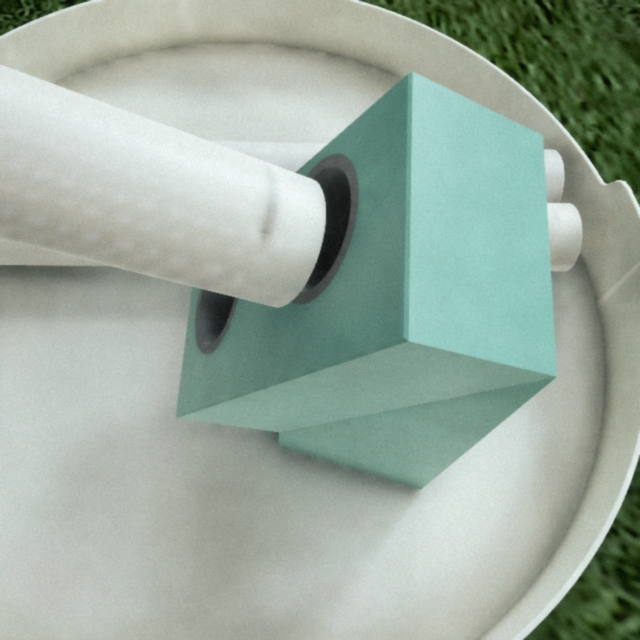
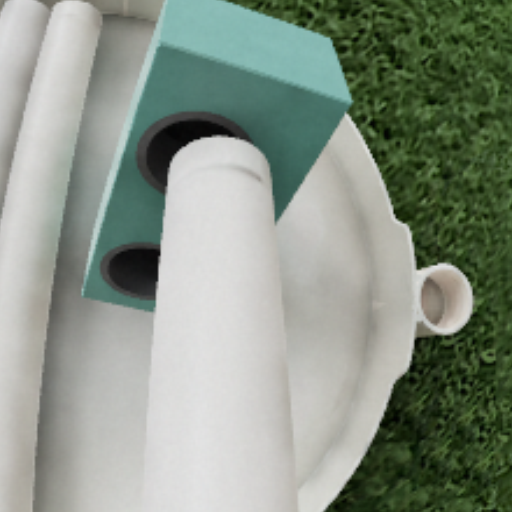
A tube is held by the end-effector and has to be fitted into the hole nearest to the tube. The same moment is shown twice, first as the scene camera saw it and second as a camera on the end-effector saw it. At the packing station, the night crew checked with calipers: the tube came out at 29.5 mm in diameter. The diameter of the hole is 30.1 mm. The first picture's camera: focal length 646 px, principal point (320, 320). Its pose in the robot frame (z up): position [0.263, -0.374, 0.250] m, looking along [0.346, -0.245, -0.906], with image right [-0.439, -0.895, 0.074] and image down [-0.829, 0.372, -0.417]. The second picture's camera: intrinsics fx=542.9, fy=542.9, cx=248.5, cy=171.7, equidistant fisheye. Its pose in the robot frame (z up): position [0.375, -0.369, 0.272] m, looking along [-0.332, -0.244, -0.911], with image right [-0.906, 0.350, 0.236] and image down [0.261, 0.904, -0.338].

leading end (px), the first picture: (292, 243)
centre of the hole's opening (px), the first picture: (315, 229)
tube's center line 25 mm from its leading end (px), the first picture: (185, 210)
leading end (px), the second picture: (219, 175)
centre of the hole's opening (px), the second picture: (195, 159)
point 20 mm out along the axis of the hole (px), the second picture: (193, 207)
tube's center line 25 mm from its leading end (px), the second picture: (219, 240)
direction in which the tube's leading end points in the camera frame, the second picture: [-0.03, -0.67, 0.74]
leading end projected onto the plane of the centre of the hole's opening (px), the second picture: (219, 159)
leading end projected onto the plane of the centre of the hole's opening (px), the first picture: (319, 251)
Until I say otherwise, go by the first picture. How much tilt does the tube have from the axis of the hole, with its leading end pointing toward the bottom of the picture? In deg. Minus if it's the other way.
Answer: 0
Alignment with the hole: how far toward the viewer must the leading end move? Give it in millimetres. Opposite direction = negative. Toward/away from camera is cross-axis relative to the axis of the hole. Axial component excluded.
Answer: -5.4
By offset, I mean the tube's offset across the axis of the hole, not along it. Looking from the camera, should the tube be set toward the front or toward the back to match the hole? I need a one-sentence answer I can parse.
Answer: It should be set toward the back.
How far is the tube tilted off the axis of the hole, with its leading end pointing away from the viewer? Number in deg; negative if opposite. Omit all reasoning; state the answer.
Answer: 0
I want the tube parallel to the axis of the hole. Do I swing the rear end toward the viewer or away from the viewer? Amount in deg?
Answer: 0°
